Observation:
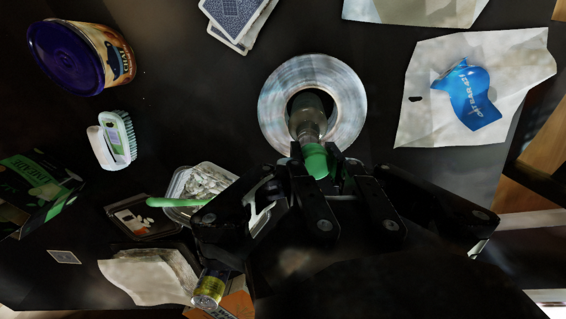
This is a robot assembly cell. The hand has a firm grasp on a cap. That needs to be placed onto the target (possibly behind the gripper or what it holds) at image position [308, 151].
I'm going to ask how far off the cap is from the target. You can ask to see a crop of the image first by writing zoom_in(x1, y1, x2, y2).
zoom_in(270, 100, 370, 200)
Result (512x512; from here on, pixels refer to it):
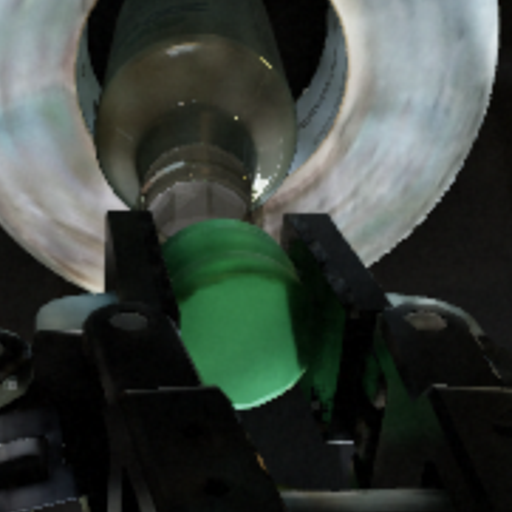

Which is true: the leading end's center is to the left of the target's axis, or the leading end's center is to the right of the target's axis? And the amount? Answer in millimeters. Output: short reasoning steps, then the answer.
Leading end at (215, 288), target at (198, 265)
Gap along the axis ≈ 14.8 mm
Pushed straight on, it lands at (213, 248)
Its miss has a component of 15.4 px to the right
Scale that way ≈ 5.61 px/mm
Offset = 15.4 / 5.61 = 2.7 mm
So: Right, 2.7 mm

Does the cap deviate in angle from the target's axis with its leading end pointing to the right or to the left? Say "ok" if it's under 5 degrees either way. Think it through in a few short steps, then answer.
Leading end at (215, 288)
10 mm back along its center line: (226, 316)
If it were straight, that would be at (217, 318)
The difference has a component of 9.1 px to the right
At about 6.41 px/mm, that's 9.1 / 6.41 = 1.4 mm
Its back end leans asin(1.4 / 10) = 8° that way, so its leading end points to the left
So: Left

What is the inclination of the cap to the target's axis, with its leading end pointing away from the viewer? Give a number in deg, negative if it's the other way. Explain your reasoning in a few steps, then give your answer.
Leading end at (215, 288)
10 mm back along its center line: (226, 316)
If it were straight, that would be at (217, 318)
The difference has a component of 1.2 px toward the viewer
At about 5.51 px/mm, that's 1.2 / 5.51 = 0.2 mm
Its back end leans asin(0.2 / 10) = 1° that way, so its leading end points away from the viewer
So: 1

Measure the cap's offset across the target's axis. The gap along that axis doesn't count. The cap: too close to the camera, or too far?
Too close

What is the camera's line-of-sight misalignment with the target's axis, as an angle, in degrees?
27 degrees

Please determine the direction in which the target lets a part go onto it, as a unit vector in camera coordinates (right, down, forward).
[0.10, -0.49, 0.87]
